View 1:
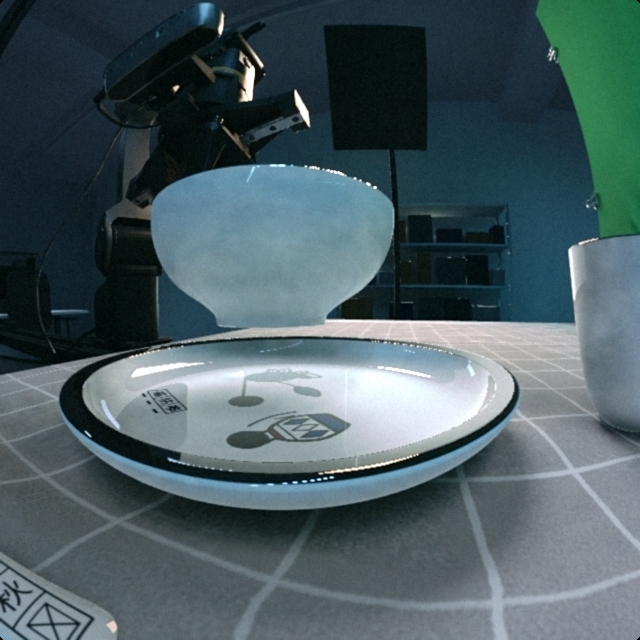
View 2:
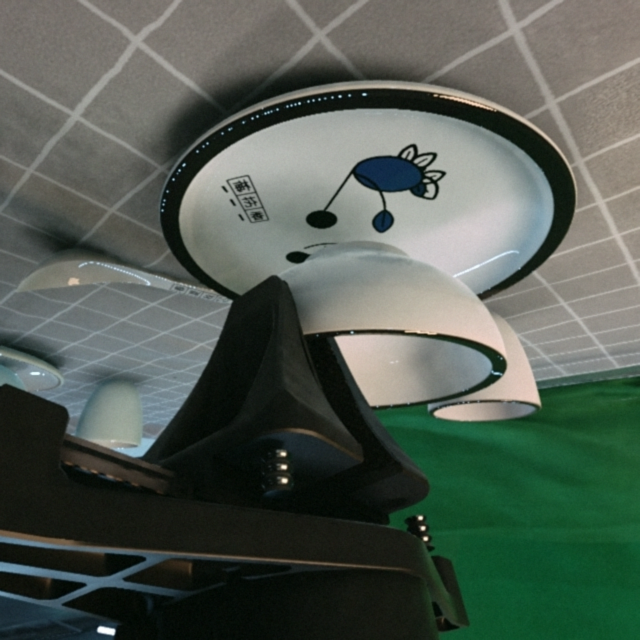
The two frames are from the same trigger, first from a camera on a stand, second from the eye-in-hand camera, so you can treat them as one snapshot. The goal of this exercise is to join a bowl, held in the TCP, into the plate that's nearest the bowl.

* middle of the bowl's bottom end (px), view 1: [270, 324]
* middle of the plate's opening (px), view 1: [286, 361]
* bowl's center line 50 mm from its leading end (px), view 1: [272, 219]
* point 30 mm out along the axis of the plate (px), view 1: [285, 293]
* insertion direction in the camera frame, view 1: [0.00, 1.00, 0.07]
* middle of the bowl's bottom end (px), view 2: [356, 270]
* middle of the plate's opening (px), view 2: [358, 253]
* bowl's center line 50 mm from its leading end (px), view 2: [361, 375]
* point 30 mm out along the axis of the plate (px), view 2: [359, 308]
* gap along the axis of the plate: 16 mm
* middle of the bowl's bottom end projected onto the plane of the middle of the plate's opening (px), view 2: [356, 240]
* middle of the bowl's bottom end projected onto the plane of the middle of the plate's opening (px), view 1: [271, 357]
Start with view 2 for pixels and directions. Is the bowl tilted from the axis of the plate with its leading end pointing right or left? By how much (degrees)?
left, 1°
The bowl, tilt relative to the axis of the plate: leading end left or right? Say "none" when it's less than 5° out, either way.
none
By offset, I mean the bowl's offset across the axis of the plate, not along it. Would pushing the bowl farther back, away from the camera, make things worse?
No
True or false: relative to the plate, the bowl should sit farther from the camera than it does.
True
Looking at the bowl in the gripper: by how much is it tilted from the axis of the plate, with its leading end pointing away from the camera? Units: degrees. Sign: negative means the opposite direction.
+1
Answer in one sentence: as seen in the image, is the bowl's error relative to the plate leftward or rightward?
Its error is leftward.
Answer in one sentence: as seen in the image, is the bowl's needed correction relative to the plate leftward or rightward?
Its needed correction is rightward.
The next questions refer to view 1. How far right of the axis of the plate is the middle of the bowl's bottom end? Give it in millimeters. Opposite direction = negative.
-7
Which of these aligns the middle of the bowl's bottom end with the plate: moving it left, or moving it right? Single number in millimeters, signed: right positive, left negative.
+7
